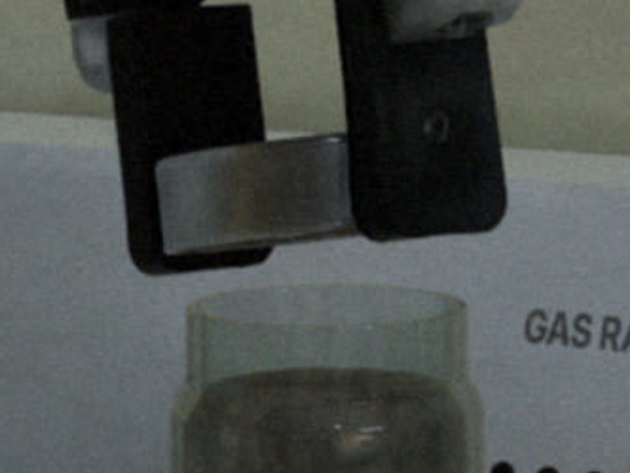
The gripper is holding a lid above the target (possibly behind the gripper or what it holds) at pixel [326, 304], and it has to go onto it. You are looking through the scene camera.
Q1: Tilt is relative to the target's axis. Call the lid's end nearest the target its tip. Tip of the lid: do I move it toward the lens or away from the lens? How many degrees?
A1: Away from the lens, 10°
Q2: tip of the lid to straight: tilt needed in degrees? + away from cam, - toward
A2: +10°
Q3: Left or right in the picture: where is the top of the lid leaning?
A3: Left
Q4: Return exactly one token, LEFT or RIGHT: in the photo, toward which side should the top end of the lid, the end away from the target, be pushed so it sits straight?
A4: RIGHT
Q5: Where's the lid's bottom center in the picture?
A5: (325, 236)
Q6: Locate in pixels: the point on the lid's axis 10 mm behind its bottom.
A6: (317, 163)
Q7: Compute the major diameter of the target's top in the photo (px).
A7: 284 px
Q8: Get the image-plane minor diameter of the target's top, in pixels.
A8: 43 px
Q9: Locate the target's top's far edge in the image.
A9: (326, 283)
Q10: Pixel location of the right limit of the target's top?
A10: (468, 303)
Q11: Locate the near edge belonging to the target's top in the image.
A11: (326, 327)
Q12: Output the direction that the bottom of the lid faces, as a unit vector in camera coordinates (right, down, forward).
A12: [0.12, 0.99, -0.08]
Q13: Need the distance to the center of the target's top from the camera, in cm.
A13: 70.0 cm
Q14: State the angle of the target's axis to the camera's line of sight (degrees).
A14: 81°
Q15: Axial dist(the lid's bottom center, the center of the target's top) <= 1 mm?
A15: No
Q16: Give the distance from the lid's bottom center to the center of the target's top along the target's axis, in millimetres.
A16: 9.4 mm
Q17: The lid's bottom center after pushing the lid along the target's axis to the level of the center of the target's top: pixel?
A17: (326, 304)
